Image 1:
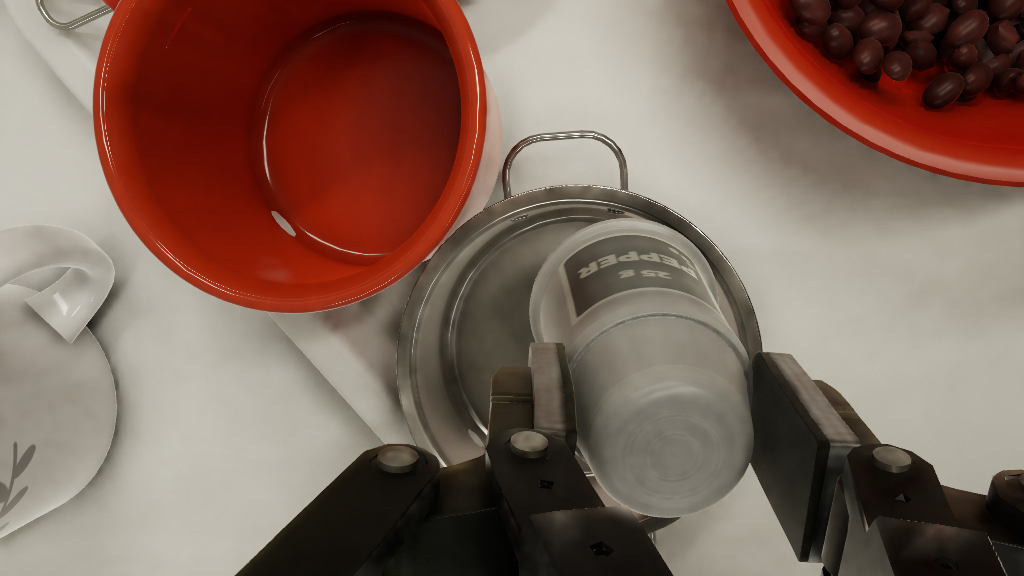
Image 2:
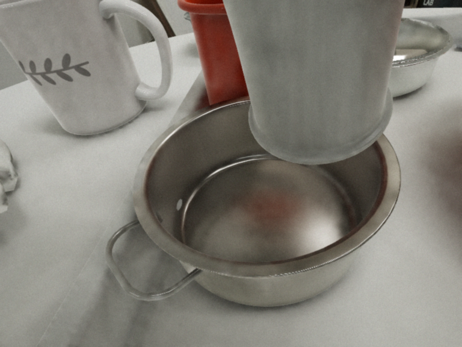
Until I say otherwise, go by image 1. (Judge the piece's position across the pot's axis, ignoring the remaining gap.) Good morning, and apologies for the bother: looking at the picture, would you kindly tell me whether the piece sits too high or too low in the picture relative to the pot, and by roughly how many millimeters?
Too high, by 18.4 mm
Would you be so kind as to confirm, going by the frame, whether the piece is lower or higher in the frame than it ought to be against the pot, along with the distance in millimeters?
Higher, 18.4 mm
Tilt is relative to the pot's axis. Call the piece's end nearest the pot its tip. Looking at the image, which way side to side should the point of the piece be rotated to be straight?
Right
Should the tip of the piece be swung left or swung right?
It should be swung right.
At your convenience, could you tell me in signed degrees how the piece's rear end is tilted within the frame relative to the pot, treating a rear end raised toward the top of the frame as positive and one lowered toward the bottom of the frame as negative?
-15°
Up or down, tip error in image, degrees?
Up 15°
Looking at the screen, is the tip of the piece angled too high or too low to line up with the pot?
Too high
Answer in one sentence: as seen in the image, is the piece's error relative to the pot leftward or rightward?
Its error is rightward.
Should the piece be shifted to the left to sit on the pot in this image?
Yes
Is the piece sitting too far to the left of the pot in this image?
No
